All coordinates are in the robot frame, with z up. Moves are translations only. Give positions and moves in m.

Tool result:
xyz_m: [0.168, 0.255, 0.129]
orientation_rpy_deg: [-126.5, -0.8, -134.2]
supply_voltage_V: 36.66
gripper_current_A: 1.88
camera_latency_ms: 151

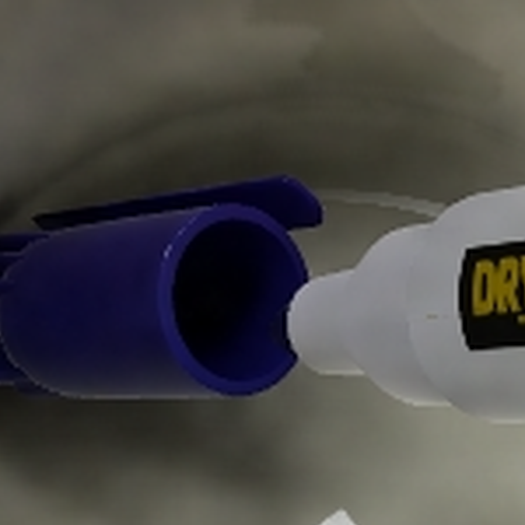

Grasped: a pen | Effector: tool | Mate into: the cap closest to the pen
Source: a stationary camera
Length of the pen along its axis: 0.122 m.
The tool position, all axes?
[0.168, 0.255, 0.129]
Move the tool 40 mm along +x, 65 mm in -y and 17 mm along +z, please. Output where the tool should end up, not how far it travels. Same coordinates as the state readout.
[0.208, 0.190, 0.146]
